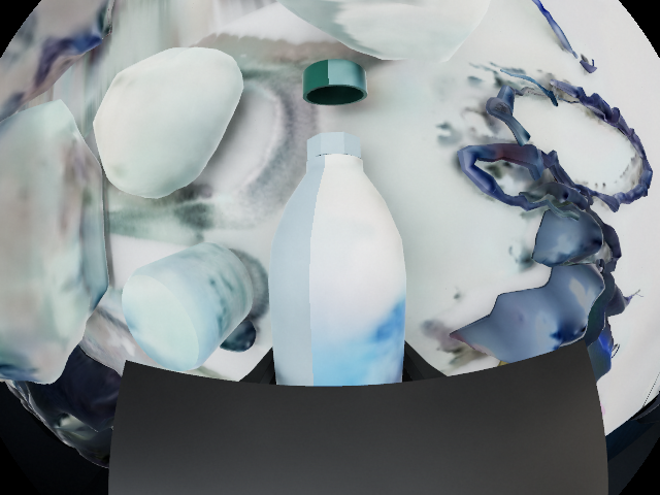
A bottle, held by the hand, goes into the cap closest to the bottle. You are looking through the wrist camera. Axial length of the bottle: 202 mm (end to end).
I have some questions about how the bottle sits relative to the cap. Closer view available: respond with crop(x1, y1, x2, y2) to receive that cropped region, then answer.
crop(160, 0, 510, 350)
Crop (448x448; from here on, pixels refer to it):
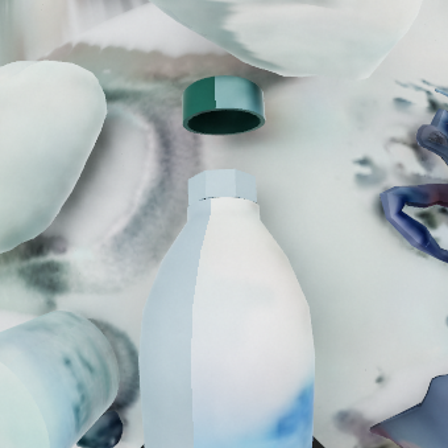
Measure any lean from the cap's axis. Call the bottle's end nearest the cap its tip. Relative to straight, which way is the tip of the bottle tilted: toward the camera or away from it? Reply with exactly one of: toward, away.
away
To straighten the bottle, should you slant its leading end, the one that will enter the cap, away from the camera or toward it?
toward
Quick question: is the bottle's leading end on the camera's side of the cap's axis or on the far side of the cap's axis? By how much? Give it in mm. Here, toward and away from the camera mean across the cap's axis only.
3.0 mm to the far side
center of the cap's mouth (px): (224, 123)
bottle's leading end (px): (222, 182)
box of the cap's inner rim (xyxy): [187, 110, 260, 134]
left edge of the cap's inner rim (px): (187, 125)
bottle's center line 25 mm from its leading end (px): (224, 240)
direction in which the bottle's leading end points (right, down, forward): [-0.02, -1.00, -0.02]
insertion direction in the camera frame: [-0.04, -0.97, -0.22]
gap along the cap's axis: 25.3 mm
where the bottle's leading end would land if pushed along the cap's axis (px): (219, 125)
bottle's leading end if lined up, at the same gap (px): (226, 180)
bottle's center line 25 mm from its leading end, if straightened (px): (225, 241)
